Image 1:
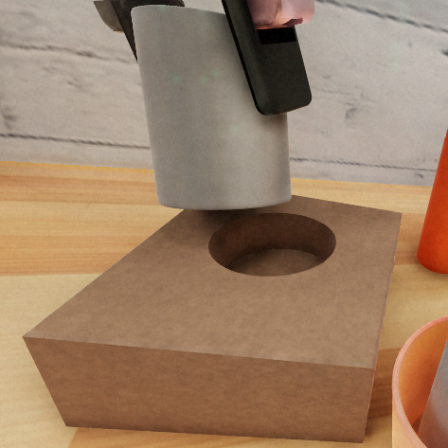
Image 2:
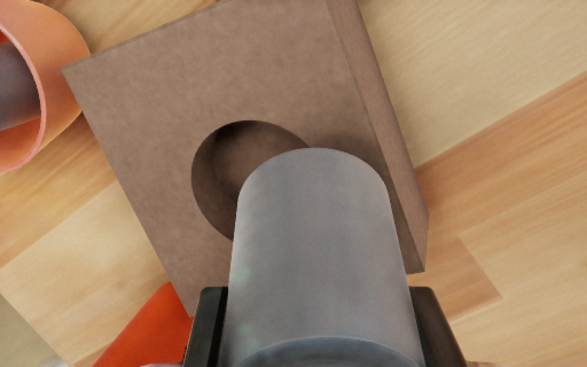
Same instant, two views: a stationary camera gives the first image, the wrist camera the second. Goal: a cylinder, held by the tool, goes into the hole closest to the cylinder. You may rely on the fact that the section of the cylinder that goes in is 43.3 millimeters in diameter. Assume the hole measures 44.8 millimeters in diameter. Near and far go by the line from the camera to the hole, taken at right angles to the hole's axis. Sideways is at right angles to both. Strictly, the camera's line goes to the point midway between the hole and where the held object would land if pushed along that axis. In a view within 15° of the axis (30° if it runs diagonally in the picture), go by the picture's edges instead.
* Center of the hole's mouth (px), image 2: [258, 188]
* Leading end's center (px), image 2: [313, 208]
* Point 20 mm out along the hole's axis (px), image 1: [275, 196]
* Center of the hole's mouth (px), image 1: [276, 240]

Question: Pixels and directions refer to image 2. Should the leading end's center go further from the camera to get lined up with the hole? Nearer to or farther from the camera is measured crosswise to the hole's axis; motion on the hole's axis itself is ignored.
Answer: Yes

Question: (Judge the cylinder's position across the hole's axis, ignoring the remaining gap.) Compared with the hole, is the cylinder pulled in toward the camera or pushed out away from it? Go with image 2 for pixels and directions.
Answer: Pulled in
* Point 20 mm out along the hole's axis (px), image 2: [237, 218]
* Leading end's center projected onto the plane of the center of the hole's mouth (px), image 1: [232, 225]

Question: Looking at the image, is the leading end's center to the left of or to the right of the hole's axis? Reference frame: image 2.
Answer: Right
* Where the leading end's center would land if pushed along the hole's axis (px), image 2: [321, 191]

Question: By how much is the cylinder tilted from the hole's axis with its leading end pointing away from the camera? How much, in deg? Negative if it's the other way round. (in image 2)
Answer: -5

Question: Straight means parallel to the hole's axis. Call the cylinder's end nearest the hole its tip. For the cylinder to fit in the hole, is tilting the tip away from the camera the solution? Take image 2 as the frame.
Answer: Yes
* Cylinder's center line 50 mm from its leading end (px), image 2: [320, 356]
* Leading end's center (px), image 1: [230, 199]
